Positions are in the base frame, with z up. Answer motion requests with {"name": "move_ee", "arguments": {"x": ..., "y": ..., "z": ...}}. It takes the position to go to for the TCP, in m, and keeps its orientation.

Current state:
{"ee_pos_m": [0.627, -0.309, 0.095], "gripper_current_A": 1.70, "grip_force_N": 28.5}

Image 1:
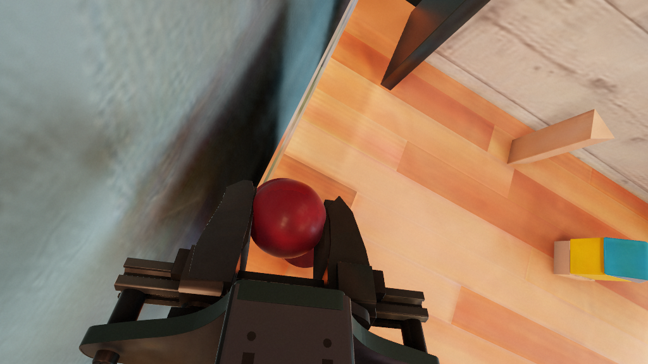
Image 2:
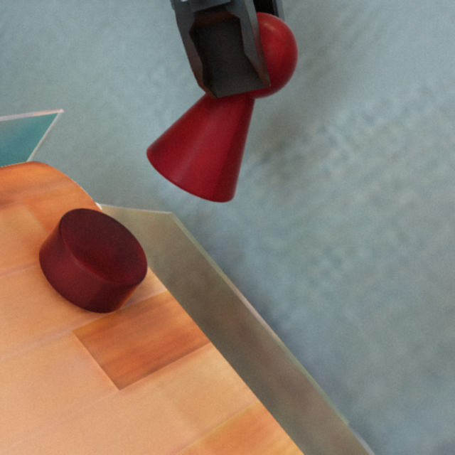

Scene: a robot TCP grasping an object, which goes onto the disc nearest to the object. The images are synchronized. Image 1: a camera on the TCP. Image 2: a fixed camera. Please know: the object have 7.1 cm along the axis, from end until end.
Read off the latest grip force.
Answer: 28.5 N
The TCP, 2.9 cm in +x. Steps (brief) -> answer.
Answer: Now at [0.627, -0.309, 0.095]
Move by [0.029, 0.000, 0.000]
x: 0.627 + 0.029 = 0.656
y: -0.309 + 0.000 = -0.309
z: 0.095 + 0.000 = 0.095
Answer: {"name": "move_ee", "arguments": {"x": 0.656, "y": -0.309, "z": 0.095}}
